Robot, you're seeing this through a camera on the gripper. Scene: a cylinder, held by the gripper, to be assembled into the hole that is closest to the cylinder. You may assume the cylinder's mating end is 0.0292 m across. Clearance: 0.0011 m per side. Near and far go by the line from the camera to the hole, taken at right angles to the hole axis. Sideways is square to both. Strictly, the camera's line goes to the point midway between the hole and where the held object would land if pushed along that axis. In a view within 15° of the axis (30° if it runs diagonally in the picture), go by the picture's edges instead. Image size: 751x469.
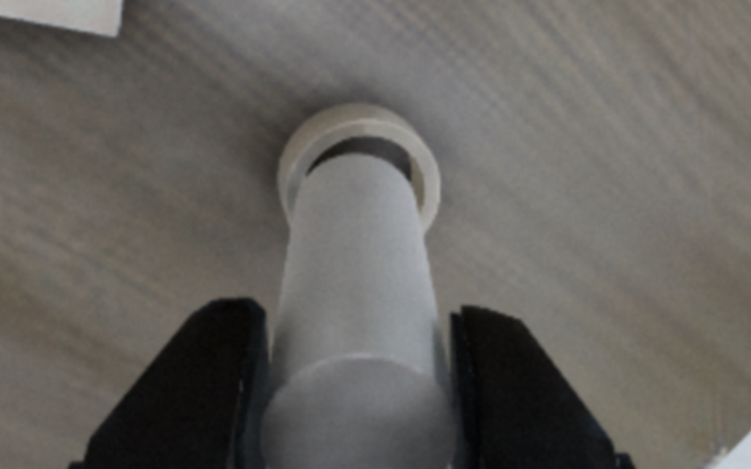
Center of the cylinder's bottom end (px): [356, 211]
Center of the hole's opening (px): [364, 197]
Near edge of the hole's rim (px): [337, 142]
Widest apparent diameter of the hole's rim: 128 px
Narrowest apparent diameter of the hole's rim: 117 px
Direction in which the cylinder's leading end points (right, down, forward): [-0.08, -0.42, 0.90]
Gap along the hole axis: 13.5 mm
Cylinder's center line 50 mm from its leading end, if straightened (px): [403, 313]
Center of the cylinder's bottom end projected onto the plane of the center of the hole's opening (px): [346, 190]
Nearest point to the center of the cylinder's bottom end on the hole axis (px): [374, 217]
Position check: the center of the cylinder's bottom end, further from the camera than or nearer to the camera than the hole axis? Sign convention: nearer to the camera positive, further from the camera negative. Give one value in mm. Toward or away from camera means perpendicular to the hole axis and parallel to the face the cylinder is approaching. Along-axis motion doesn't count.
3.8
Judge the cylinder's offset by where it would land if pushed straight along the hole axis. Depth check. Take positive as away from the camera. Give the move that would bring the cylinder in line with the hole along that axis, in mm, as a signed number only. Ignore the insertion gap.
+3.8
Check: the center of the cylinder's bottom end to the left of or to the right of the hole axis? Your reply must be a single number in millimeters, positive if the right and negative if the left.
-3.4
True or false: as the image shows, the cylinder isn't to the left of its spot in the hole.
False
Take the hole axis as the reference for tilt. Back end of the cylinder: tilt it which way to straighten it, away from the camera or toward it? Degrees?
Away from the camera, 5°
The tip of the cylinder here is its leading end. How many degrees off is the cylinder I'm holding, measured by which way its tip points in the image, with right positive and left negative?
9°
